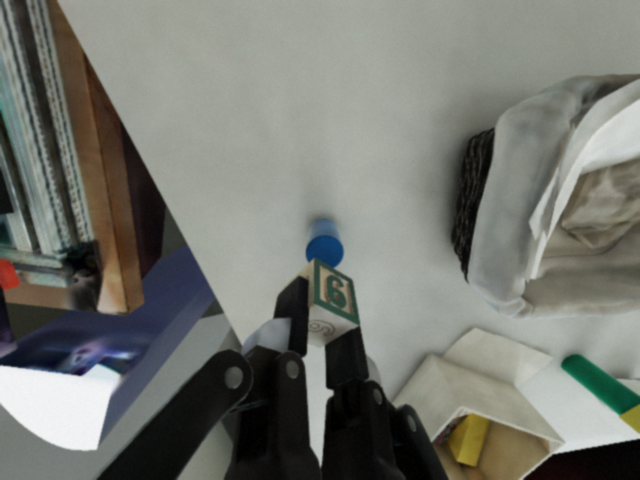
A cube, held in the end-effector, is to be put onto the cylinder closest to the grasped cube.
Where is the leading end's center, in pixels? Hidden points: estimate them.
(318, 282)
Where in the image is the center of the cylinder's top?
(324, 253)
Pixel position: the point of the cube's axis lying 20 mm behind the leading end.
(318, 310)
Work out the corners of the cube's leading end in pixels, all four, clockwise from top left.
(284, 285), (314, 256), (352, 279), (321, 303)
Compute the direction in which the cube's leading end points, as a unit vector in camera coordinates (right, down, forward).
[-0.01, -0.61, 0.79]
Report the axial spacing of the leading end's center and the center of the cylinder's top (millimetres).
34.0
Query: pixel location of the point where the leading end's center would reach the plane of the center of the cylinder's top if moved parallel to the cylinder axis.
(318, 260)
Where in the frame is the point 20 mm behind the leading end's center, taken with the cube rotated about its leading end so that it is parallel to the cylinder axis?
(317, 301)
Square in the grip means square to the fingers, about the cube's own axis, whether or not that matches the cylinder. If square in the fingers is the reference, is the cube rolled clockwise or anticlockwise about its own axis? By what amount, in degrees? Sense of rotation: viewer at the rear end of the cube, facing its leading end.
1° clockwise
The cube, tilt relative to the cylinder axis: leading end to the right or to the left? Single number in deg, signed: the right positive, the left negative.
-1
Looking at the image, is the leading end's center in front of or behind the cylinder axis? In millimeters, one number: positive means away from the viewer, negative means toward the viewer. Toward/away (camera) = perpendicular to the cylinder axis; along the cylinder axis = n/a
5.3
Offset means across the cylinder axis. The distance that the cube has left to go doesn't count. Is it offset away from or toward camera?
Away
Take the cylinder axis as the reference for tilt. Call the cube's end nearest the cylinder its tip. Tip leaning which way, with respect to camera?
Toward the camera.
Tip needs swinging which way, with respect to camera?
Away from the camera.
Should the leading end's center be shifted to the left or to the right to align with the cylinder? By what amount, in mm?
4.6 mm right
